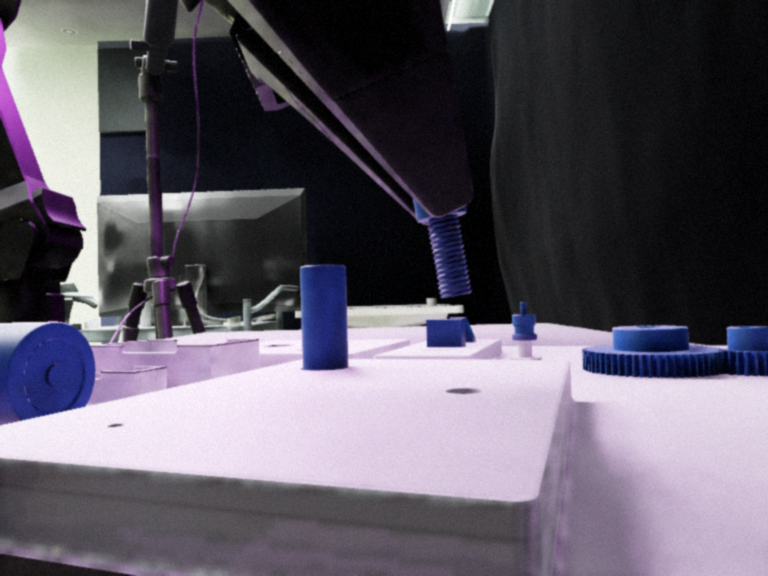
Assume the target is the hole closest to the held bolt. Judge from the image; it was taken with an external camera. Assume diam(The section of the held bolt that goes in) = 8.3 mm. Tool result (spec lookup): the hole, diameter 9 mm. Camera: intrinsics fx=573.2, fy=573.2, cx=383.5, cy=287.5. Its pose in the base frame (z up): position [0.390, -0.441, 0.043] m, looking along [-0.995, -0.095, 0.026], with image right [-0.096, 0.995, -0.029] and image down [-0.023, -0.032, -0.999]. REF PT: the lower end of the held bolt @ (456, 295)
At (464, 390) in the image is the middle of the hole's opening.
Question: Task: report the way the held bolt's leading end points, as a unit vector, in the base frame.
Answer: [-0.02, 0.14, -0.99]

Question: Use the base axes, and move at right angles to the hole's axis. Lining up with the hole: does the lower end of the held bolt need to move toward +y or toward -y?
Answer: +y

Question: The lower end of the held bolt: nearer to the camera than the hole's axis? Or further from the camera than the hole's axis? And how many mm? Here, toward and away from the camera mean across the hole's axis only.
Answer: further, 4.8 mm

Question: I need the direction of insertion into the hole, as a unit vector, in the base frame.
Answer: [0.00, 0.00, -1.00]

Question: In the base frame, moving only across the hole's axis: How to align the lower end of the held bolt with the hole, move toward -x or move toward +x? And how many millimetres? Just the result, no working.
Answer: +x, 4.9 mm

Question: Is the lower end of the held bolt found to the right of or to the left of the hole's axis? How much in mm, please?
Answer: left, 1.2 mm

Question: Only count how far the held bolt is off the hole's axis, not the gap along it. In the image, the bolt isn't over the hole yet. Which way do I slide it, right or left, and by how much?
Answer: Right, 1.2 mm

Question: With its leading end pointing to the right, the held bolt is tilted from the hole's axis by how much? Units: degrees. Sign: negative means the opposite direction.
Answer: 8

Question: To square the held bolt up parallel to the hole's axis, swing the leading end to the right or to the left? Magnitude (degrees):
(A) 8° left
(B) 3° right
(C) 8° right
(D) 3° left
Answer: A
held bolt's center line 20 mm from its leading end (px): (442, 218)
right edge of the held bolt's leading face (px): (472, 292)
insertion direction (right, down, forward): [0.03, 1.00, -0.03]
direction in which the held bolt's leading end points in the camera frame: [0.17, 0.99, -0.02]
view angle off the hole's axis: 81°
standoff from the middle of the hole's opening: 23.5 mm
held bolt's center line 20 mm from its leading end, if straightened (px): (453, 217)
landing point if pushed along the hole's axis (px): (459, 387)
